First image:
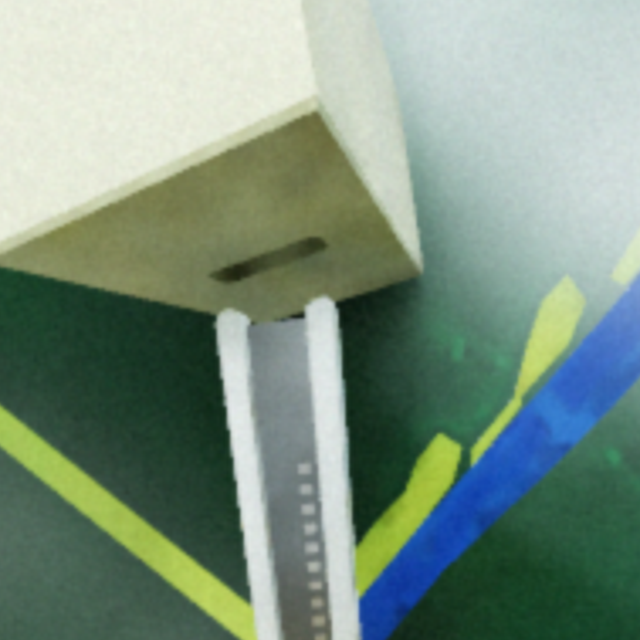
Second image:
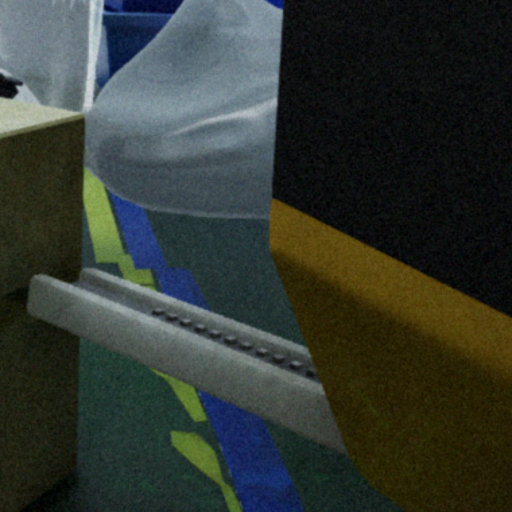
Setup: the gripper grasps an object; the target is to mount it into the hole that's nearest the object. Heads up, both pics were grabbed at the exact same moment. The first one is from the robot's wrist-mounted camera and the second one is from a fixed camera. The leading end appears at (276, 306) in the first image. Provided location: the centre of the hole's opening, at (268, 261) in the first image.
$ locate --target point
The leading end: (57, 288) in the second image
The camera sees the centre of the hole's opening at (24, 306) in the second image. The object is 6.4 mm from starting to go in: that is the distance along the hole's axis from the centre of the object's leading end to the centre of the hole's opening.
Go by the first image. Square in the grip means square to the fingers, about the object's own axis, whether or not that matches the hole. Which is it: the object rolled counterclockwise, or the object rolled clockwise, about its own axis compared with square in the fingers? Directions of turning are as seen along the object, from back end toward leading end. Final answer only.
counterclockwise
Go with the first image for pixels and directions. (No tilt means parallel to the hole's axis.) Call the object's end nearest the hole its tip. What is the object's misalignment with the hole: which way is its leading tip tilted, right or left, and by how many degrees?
Right, 7 degrees
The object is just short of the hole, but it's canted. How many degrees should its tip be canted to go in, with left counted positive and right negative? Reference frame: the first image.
+7°
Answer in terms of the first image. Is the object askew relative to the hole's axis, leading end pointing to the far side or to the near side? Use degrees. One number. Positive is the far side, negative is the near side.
-1
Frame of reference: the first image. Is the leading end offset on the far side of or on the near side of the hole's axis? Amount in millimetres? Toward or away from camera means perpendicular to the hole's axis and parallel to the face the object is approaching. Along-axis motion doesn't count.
5.0 mm to the near side
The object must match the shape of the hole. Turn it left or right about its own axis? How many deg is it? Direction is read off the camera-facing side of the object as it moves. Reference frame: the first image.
10° left
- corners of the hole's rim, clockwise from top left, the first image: (203, 275), (316, 234), (332, 247), (227, 284)
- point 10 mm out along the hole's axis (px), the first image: (285, 340)
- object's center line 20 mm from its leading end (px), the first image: (291, 463)
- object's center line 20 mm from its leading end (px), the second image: (145, 324)
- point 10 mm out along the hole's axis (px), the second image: (68, 322)
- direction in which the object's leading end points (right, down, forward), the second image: [-0.74, -0.23, 0.63]
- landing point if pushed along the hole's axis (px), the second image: (29, 279)
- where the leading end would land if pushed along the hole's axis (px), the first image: (264, 251)
